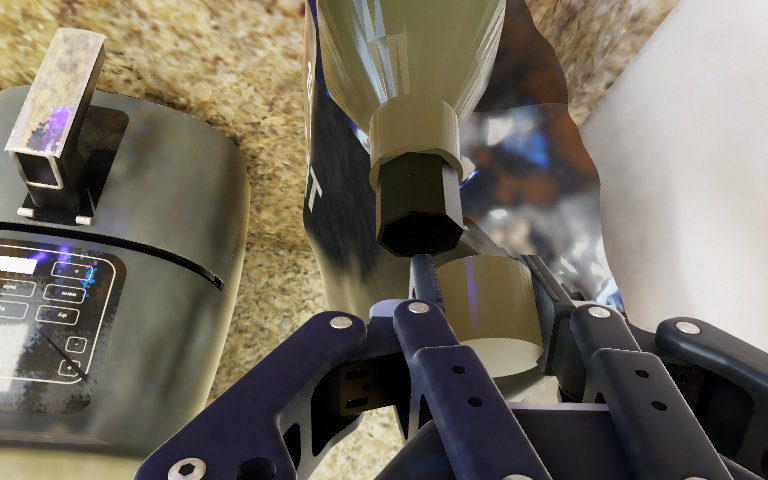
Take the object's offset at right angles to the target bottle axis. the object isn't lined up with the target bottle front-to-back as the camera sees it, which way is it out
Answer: back, away from the camera
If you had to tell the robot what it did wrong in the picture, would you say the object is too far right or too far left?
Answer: I'd say it's too far right.
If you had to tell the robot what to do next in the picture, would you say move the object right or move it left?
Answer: I'd say move it left.
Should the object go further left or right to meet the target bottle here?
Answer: left
